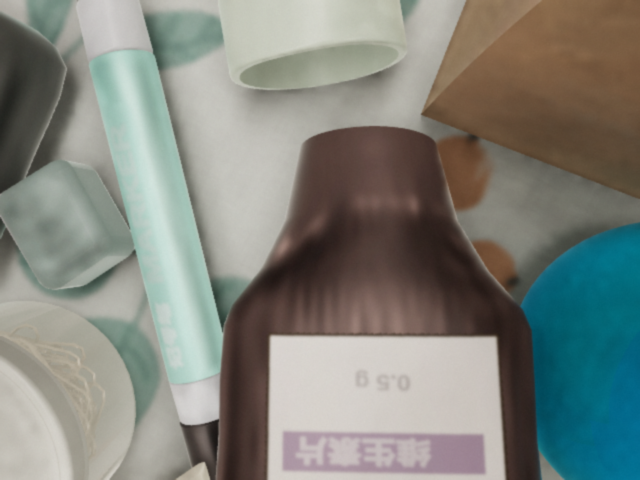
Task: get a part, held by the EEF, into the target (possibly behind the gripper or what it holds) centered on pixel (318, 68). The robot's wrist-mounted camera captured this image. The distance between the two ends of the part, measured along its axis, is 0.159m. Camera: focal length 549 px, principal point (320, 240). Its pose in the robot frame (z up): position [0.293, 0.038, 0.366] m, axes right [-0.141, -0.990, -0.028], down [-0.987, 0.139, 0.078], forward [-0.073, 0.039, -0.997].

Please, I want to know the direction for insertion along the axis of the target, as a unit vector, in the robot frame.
[1.00, 0.00, 0.00]
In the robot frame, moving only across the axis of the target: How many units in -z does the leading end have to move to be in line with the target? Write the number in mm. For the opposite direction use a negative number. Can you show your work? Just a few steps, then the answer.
Move right ≈ -8.5 mm, along [0.00, -1.00, 0.04]
Move away from the camera ≈ -5.0 mm, along [0.00, -0.04, -1.00]
z: -8.5 × 0.04 + -5.0 × -1.0 = 4.7 mm
Final answer: -4.7
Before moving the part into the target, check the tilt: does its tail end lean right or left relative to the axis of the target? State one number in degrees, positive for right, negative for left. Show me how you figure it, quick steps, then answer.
Leading end at (367, 151)
50 mm back along its center line: (367, 371)
If it were straight, that would be at (395, 359)
The difference has a component of 29.8 px left
At about 4.39 px/mm, that's 29.8 / 4.39 = 6.8 mm
Its tail end leans asin(6.8 / 50) = 8° that way, so its leading end points right
Final answer: -8
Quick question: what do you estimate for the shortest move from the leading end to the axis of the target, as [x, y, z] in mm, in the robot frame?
[0.0, 8.6, 4.7]
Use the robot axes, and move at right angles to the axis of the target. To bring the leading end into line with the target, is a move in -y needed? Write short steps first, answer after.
Move right ≈ -8.5 mm, along [0.00, -1.00, 0.04]
Move away from the camera ≈ -5.0 mm, along [0.00, -0.04, -1.00]
y: -8.5 × -1.0 + -5.0 × -0.04 = 8.7 mm
Final answer: no
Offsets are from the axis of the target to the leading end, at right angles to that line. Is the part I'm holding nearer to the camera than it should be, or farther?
It's farther than it should be.
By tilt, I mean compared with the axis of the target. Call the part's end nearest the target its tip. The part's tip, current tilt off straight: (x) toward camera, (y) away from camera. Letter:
y
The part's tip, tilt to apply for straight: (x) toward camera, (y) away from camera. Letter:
x
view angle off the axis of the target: 77°
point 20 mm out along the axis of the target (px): (331, 157)
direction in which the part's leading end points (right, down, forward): [0.02, -0.98, 0.19]
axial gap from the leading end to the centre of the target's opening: 19.5 mm
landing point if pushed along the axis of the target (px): (356, 67)
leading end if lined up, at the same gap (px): (331, 155)
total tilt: 18°
